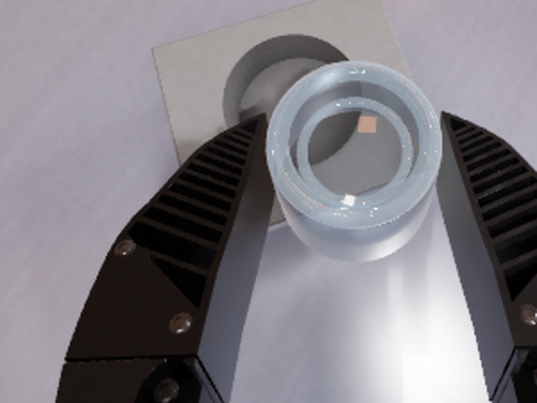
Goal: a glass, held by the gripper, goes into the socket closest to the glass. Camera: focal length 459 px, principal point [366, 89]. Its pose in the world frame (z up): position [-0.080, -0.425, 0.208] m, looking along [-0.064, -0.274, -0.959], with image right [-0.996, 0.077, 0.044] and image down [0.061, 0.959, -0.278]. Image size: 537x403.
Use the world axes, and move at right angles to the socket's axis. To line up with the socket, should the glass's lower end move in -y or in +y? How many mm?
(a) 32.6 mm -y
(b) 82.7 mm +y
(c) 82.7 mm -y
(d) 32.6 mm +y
a

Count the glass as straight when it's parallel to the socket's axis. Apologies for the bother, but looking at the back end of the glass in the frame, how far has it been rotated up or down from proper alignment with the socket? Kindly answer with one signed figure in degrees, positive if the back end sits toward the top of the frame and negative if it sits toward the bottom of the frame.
+10°

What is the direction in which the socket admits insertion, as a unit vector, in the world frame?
[0.00, 0.00, -1.00]

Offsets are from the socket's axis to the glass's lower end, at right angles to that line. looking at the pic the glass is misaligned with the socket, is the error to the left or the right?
to the right

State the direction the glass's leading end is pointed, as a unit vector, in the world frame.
[-0.01, 0.17, -0.98]

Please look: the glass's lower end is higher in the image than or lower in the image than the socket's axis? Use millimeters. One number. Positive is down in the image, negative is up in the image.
31.0

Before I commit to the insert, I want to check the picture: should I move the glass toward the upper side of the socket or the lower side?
Move it toward the upper side in the picture.

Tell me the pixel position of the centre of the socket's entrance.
[293, 98]

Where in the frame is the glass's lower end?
[355, 181]

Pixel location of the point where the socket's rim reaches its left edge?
[222, 98]

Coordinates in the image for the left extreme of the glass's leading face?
[279, 181]

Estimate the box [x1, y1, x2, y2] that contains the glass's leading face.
[279, 111, 431, 261]

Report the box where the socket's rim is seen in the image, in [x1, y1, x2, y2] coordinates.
[222, 34, 362, 168]

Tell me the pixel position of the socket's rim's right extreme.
[362, 99]

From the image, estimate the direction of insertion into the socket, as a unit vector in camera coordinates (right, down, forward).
[-0.04, 0.28, 0.96]

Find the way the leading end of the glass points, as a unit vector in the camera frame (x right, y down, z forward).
[-0.02, 0.44, 0.90]

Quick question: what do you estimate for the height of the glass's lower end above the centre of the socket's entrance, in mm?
11.7 mm

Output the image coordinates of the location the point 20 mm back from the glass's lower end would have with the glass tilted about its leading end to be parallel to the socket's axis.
[357, 175]

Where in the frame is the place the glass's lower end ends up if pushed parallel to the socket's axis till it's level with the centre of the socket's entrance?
[355, 184]

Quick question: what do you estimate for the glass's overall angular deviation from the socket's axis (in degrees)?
10°
